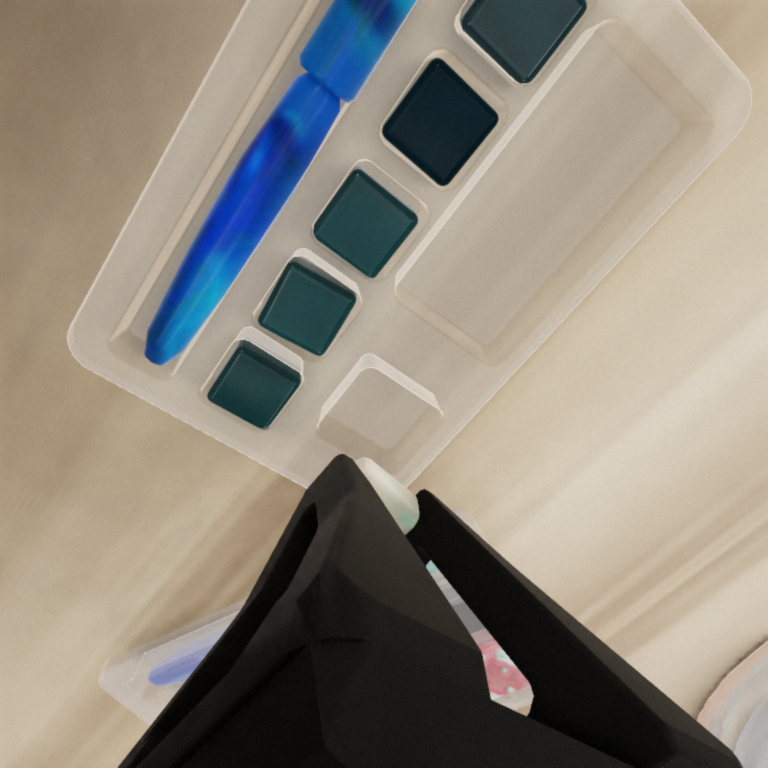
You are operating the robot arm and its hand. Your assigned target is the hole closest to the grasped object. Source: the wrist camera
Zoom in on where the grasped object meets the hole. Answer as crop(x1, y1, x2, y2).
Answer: crop(180, 280, 480, 580)
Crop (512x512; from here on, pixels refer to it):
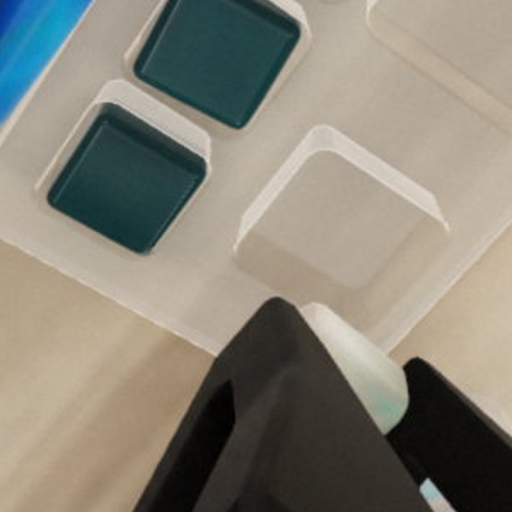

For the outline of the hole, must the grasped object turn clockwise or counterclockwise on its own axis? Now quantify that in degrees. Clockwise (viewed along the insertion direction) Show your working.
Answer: Across its leading end, its midline runs from (273, 407) to (366, 333)
Matched to the hole, that would run from (281, 412) to (359, 328)
So it's rolled about 9° clockwise
Final answer: counterclockwise, 9 degrees

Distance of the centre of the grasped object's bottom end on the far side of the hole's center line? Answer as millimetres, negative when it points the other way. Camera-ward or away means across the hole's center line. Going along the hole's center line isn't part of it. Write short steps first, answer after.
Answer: Leading end at (319, 371), hole at (341, 246)
Gap along the axis ≈ 30.1 mm
Pushed straight in, it lands at (315, 257)
Its miss has a component of 9.5 px away from the camera
Scale that way ≈ 5.02 px/mm
Offset = 9.5 / 5.02 = 1.9 mm
Final answer: 1.9

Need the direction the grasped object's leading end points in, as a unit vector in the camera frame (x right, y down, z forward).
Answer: [-0.05, -0.48, 0.88]

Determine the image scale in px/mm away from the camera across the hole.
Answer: 5.0
